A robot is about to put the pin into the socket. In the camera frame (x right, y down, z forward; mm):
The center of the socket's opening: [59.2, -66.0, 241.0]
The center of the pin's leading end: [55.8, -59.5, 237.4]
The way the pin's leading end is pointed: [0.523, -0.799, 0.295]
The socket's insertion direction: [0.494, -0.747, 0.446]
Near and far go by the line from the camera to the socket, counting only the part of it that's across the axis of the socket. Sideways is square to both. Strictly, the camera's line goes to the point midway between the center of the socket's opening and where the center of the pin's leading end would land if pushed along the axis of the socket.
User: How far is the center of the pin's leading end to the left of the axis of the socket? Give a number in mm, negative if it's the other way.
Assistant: -0.7
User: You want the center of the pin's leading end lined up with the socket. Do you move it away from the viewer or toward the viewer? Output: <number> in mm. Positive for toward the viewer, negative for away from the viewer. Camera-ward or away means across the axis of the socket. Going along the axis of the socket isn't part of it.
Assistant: +0.1
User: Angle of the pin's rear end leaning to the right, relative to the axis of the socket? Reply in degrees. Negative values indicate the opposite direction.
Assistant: 0
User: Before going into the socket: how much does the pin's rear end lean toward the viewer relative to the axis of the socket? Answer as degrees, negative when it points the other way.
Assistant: -9
